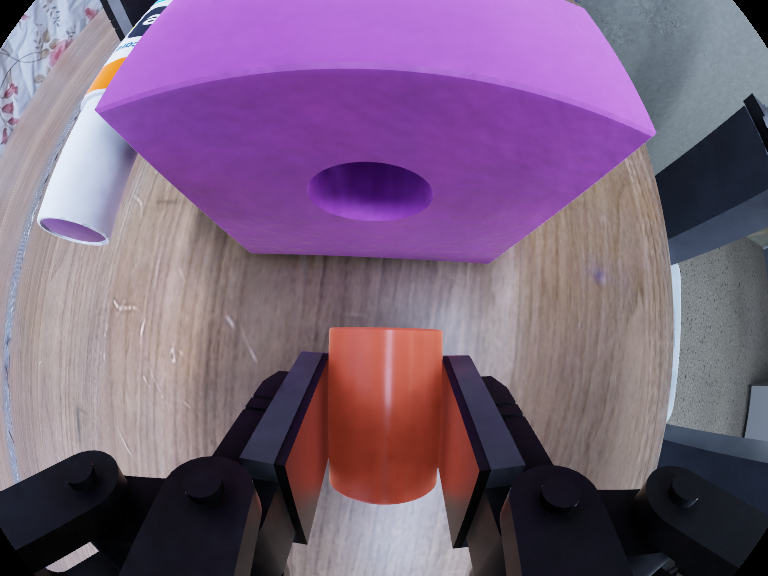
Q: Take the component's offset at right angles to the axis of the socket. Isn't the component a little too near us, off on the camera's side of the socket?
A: No
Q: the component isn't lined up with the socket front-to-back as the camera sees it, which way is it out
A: back, away from the camera
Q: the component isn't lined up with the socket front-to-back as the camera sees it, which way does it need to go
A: forward, toward the camera
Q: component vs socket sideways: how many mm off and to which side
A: 5.0 mm, right
